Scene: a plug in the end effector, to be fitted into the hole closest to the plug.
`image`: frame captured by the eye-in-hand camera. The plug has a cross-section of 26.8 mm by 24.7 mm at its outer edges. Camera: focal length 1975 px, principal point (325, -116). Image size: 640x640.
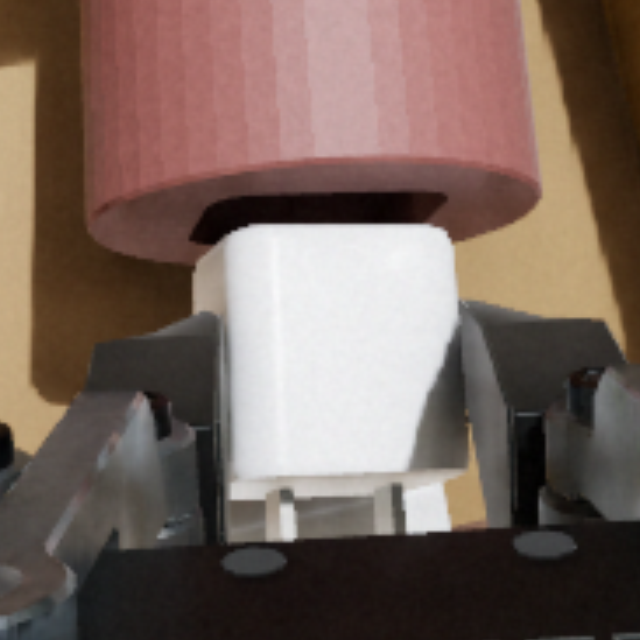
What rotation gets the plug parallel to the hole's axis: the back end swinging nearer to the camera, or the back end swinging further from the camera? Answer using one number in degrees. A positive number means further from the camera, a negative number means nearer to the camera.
-1
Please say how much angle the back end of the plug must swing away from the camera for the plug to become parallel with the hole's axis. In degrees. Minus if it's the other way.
-1
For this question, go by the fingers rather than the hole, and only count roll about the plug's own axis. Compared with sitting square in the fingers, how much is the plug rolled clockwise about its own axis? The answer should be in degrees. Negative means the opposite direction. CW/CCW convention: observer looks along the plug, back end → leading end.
15
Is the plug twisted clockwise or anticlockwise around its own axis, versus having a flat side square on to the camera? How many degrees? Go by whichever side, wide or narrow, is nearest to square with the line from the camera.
17 deg clockwise
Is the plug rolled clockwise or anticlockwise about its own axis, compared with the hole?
Clockwise
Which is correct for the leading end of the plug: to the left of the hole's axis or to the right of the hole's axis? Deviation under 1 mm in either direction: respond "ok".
ok
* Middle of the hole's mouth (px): (315, 219)
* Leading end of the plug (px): (319, 241)
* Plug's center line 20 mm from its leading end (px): (329, 418)
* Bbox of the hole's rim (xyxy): [182, 189, 459, 247]
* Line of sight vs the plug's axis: 79 deg
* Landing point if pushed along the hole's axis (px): (317, 209)
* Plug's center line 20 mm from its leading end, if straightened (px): (332, 417)
